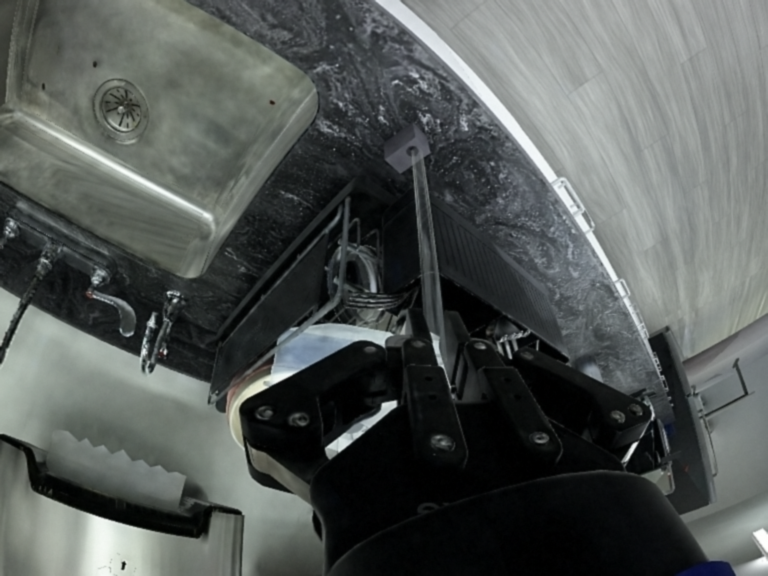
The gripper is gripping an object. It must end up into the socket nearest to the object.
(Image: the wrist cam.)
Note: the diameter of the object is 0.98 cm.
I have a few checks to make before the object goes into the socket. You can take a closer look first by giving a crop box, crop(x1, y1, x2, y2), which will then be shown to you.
crop(380, 130, 480, 230)
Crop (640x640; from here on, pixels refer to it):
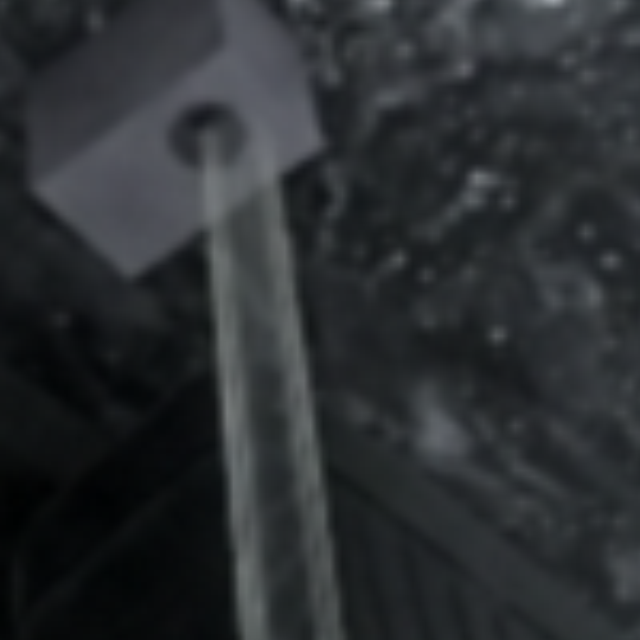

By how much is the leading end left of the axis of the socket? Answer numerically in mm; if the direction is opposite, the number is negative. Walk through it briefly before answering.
Leading end at (236, 141), socket at (207, 136)
Gap along the axis ≈ 2.5 mm
Pushed straight in, it lands at (234, 132)
Its miss has a component of 27.5 px right
Scale that way ≈ 7.07 px/mm
Offset = 27.5 / 7.07 = 3.9 mm
=> -3.9

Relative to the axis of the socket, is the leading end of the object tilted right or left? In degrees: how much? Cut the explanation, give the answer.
1 degree right

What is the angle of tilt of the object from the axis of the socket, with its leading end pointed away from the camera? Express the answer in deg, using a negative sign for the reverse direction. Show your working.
Leading end at (236, 141)
50 mm back along its center line: (257, 317)
If it were straight, that would be at (269, 345)
The difference has a component of 28.1 px towards the camera
At about 6.52 px/mm, that's 28.1 / 6.52 = 4.3 mm
Its back end leans asin(4.3 / 50) = 5° that way, so its leading end points away from the camera
=> 5
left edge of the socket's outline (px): (167, 142)
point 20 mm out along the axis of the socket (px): (218, 210)
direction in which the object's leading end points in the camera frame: [0.03, -0.75, 0.66]
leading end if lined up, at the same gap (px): (208, 145)
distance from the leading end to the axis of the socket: 3.9 mm
